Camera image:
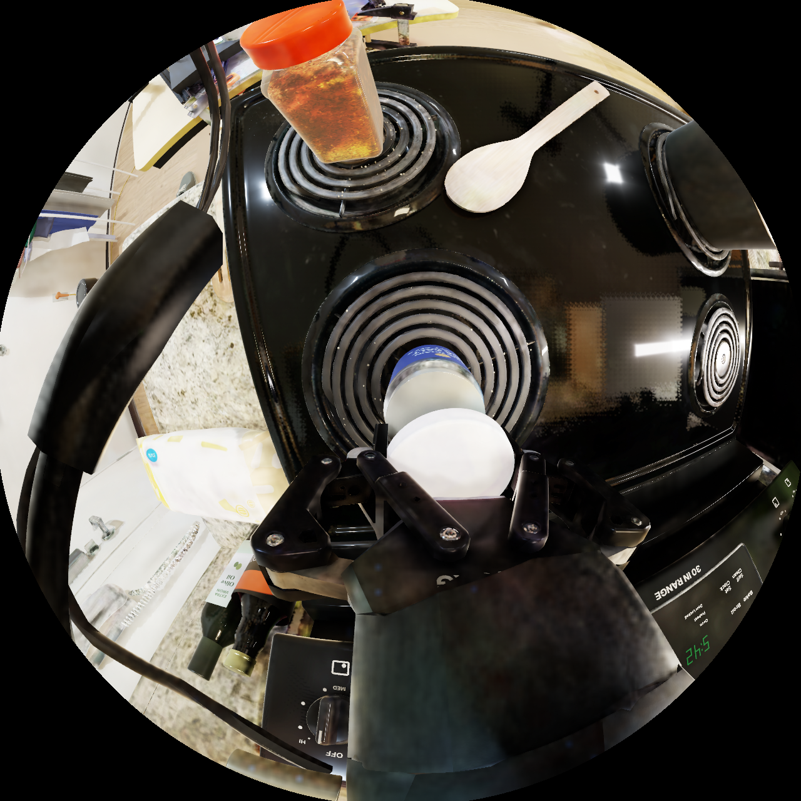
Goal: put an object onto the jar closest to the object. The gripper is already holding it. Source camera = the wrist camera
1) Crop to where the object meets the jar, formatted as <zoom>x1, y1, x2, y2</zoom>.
<zoom>320, 320, 550, 550</zoom>
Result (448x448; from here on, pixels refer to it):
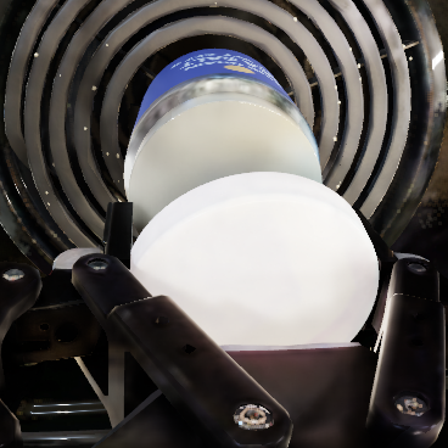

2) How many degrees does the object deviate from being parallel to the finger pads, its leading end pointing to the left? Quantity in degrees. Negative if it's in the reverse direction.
+1

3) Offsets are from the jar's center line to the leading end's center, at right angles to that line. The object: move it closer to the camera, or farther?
Closer

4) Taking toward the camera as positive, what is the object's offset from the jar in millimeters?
-14.3 mm

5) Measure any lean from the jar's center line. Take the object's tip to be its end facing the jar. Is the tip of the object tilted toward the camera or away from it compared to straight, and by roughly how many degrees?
Toward the camera, 8°

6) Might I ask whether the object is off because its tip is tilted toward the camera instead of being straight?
Yes

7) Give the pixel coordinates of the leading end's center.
(249, 281)

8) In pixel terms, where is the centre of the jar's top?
(226, 196)

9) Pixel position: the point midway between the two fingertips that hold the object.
(231, 227)

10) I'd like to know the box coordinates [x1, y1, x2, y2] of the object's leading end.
[123, 170, 367, 365]

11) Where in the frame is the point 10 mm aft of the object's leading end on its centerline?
(255, 305)

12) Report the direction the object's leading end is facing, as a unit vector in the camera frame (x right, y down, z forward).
[-0.02, -0.43, 0.90]

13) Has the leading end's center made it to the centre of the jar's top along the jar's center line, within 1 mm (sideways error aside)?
no

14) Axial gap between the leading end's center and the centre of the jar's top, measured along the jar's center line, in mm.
25.8 mm
